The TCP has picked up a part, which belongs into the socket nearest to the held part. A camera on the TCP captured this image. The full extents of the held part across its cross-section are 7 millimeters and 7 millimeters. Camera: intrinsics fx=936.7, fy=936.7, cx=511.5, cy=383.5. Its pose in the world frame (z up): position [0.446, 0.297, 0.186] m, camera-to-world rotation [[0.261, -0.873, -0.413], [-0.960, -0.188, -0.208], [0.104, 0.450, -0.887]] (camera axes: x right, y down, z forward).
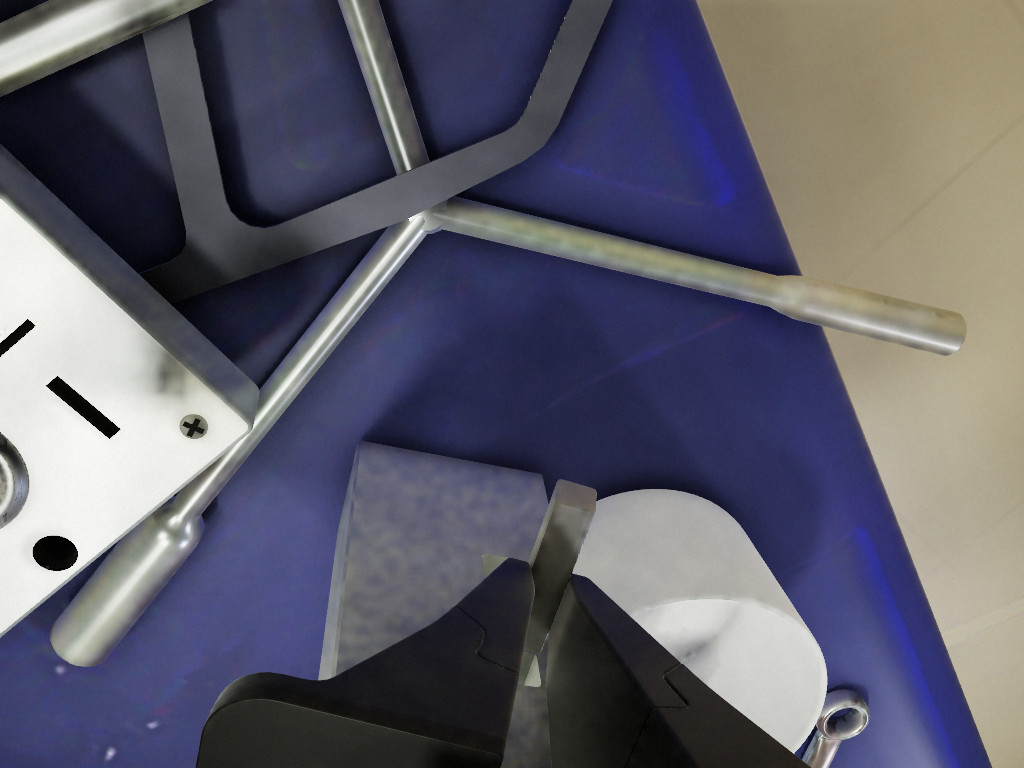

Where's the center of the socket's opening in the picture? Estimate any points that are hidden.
[516, 666]

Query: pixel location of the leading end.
[523, 636]

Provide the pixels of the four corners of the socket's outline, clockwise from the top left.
[491, 646], [536, 653], [541, 687], [494, 681]

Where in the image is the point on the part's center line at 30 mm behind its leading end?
[571, 508]

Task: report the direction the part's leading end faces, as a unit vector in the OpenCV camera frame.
[-0.26, 0.84, 0.48]

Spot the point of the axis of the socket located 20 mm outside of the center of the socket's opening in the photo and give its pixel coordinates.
[546, 579]

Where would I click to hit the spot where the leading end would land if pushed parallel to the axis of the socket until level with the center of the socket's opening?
[518, 652]

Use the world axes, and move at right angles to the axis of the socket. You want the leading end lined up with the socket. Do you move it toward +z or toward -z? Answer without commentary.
+z

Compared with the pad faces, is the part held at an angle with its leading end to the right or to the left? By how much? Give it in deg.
0.0°

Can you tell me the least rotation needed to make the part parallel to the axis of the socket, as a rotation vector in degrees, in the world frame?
[0, 4, 0]

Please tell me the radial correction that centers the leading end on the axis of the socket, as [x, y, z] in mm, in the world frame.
[0.0, 0.9, 4.0]

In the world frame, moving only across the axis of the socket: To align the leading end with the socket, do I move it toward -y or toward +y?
+y

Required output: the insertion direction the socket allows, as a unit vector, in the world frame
[-1.00, 0.00, 0.00]

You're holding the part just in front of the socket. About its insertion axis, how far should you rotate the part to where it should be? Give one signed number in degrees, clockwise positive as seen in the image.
-10.7°

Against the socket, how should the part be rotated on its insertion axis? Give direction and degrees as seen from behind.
Anticlockwise 10.7°

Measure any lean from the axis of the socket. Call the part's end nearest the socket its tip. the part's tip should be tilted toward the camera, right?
yes

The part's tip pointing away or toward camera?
away

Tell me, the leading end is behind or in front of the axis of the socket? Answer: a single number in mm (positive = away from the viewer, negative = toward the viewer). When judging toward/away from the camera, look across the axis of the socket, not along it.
+4.0

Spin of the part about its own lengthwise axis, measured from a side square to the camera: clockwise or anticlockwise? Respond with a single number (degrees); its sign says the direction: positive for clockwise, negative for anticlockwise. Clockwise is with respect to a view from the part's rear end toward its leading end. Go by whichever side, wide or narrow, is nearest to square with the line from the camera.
-8.8

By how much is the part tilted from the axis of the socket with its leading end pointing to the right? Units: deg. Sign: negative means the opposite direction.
-1.0

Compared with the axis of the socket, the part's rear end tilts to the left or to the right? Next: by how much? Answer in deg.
Right, 1.0°

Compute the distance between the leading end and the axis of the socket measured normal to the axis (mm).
4.1 mm

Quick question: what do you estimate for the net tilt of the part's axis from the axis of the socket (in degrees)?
4.1°
